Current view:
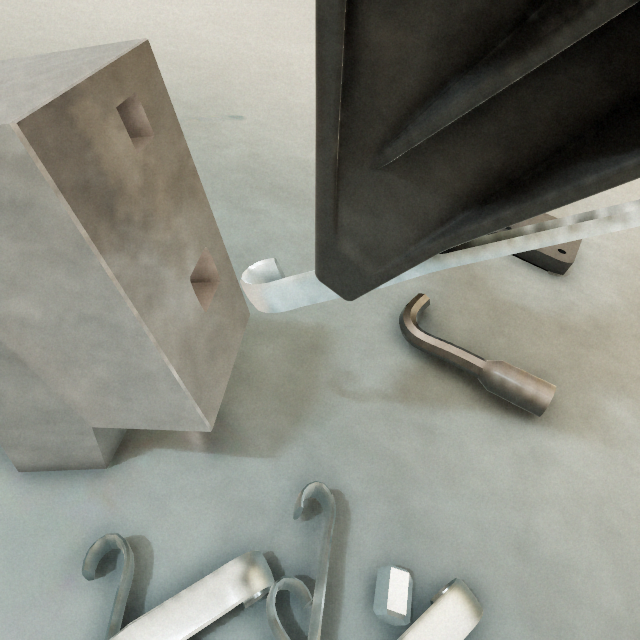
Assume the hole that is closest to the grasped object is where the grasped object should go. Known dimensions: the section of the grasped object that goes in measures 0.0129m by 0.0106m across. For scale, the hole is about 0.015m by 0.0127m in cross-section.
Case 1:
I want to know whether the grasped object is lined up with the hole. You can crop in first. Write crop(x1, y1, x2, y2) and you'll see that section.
crop(160, 210, 360, 410)
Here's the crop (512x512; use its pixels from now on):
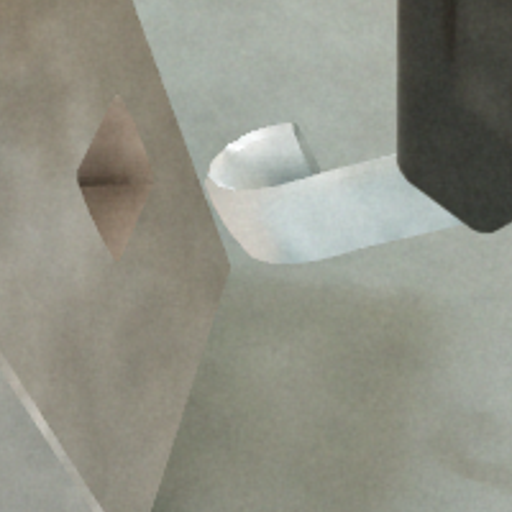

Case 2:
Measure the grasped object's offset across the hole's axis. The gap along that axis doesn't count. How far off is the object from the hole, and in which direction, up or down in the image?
3.6 mm down

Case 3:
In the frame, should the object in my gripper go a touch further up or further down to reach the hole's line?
up

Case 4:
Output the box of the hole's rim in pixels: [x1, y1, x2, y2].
[72, 87, 156, 268]

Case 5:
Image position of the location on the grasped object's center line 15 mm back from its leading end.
(352, 177)

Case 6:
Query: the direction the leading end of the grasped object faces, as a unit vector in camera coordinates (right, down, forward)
[-0.95, 0.19, 0.25]

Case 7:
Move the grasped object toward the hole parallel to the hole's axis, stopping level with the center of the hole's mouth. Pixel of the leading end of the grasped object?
(131, 209)

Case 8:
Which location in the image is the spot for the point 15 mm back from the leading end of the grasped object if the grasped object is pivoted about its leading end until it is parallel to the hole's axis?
(357, 203)

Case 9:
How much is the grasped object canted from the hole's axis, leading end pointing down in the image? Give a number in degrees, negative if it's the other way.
10.7

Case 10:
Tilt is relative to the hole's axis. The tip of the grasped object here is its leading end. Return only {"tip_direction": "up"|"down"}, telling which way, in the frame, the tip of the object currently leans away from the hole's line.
{"tip_direction": "down"}

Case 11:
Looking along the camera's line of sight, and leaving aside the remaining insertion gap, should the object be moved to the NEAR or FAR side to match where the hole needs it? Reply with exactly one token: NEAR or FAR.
NEAR

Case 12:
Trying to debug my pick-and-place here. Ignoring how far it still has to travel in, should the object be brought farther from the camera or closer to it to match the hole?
Closer

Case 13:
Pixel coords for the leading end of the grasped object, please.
(222, 207)
